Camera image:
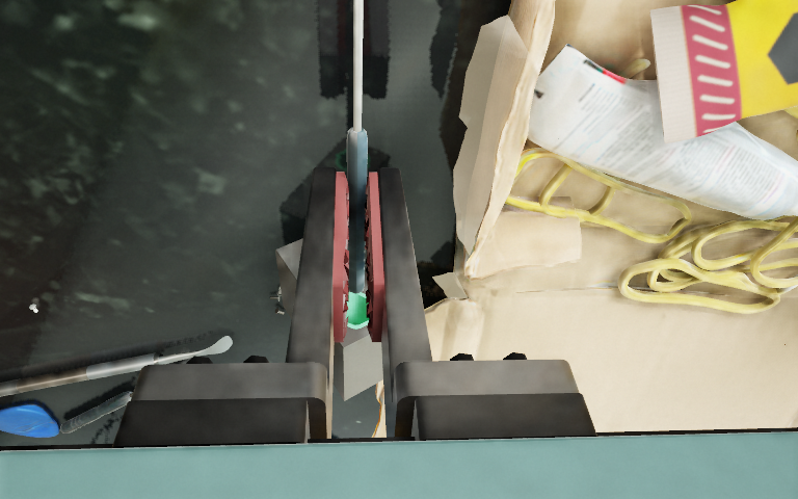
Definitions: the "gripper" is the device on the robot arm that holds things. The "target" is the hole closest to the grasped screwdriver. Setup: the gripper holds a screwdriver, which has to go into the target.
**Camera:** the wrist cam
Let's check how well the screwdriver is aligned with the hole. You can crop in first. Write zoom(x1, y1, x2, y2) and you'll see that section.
zoom(280, 190, 450, 360)
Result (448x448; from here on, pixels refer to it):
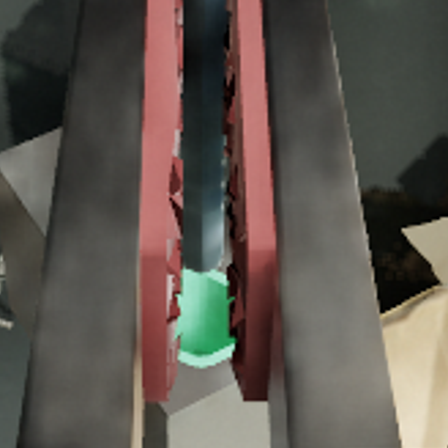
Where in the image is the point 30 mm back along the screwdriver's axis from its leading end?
(203, 43)
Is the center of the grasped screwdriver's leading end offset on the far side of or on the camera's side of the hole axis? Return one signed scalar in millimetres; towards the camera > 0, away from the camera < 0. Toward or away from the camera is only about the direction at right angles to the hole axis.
-2
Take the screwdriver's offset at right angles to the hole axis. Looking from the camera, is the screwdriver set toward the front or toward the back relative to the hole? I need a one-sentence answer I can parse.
It is set toward the back.
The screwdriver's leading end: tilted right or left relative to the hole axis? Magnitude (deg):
0°
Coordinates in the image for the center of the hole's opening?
(199, 314)
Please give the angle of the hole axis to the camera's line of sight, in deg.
36°
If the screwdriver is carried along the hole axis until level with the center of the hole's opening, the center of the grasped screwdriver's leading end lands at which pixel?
(200, 303)
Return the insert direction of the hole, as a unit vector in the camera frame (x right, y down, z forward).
[-0.06, 0.66, 0.75]
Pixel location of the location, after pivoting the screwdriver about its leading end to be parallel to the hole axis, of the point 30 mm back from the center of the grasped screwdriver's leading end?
(202, 62)
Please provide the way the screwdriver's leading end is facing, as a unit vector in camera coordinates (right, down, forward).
[-0.06, 0.72, 0.69]
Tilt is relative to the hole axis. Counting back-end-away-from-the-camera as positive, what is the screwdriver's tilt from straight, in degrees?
5 degrees
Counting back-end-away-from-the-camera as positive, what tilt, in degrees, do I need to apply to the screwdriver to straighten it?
-5 degrees
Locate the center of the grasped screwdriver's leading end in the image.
(200, 263)
